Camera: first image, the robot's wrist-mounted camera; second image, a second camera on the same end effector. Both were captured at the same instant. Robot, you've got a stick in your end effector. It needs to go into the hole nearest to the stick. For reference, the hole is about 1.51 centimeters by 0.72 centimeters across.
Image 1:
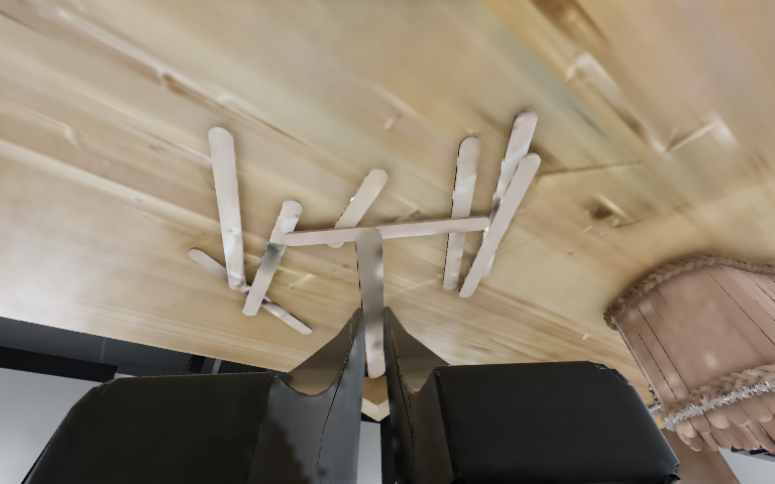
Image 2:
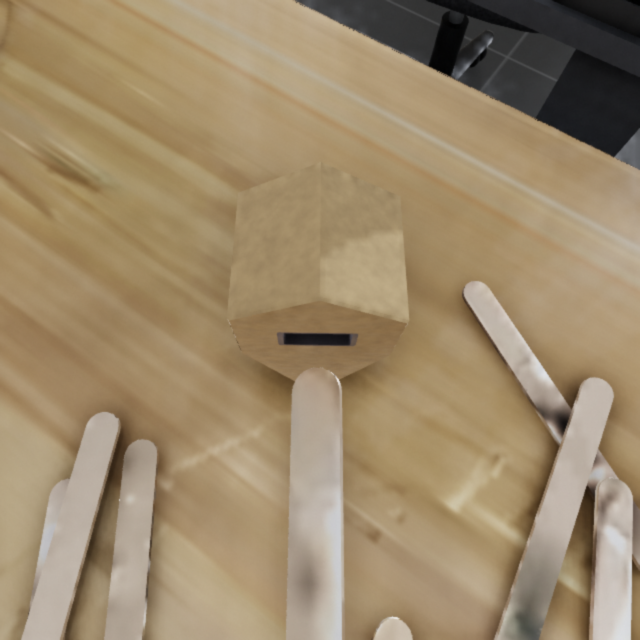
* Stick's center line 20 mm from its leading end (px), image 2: (316, 474)
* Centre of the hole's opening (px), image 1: (376, 370)
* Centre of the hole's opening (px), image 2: (317, 339)
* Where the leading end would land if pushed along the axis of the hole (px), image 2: (317, 328)

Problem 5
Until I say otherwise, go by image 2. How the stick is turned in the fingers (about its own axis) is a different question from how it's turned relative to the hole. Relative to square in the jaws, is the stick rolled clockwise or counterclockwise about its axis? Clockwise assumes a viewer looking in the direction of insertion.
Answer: Counterclockwise

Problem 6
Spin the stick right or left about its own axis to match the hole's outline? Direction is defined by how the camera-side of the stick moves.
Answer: Right
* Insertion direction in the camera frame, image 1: [0.00, 0.69, 0.72]

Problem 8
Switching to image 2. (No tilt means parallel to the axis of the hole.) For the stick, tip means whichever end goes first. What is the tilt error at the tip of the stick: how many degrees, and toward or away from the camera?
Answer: 3° toward the camera

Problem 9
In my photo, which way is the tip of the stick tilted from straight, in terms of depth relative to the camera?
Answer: Toward the camera
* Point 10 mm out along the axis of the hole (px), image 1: (376, 363)
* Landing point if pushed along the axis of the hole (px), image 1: (377, 381)

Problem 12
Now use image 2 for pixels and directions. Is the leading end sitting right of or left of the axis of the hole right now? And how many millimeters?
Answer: 0.0 mm
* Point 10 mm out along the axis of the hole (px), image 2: (316, 384)

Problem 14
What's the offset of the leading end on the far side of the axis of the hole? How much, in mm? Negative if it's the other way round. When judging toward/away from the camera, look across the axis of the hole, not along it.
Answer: -7.0

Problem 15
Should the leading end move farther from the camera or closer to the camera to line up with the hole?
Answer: Farther
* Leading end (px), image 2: (316, 368)
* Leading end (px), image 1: (376, 376)
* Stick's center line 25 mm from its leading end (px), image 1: (375, 355)
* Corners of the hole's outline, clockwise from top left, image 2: (282, 333), (353, 334), (350, 345), (283, 344)

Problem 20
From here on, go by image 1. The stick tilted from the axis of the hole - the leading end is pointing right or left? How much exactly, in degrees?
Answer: 0°
